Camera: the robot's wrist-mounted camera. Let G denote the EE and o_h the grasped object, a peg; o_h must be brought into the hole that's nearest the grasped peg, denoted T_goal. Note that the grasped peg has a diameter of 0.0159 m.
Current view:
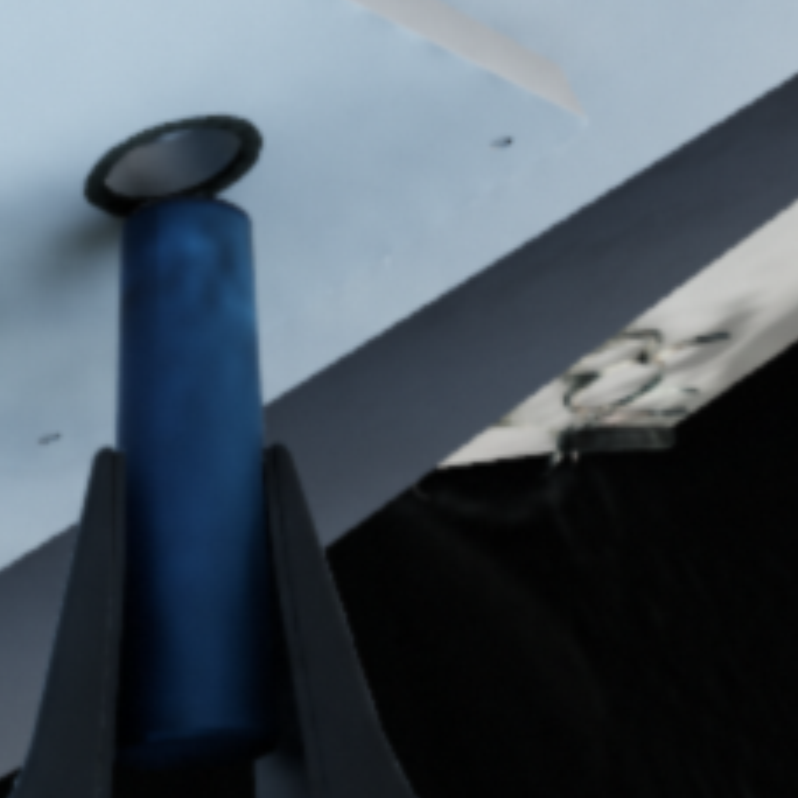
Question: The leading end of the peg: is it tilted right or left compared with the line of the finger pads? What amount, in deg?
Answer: 0°
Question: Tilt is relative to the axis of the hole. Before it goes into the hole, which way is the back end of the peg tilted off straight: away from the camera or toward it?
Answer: The back end is tilted 3° toward the camera.
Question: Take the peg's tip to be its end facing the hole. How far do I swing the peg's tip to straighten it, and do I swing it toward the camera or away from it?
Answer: 3°, toward the camera
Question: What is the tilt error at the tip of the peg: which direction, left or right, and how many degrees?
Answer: Right, 13°
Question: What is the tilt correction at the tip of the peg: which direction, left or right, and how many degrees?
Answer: Left, 13°
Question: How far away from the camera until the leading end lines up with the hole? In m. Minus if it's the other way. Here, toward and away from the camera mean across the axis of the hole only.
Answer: -0.0054
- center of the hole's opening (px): (175, 167)
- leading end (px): (186, 224)
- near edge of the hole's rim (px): (166, 133)
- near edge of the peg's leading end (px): (179, 193)
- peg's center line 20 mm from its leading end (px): (189, 403)
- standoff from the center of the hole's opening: 0.0048 m
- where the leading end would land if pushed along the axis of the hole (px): (177, 188)
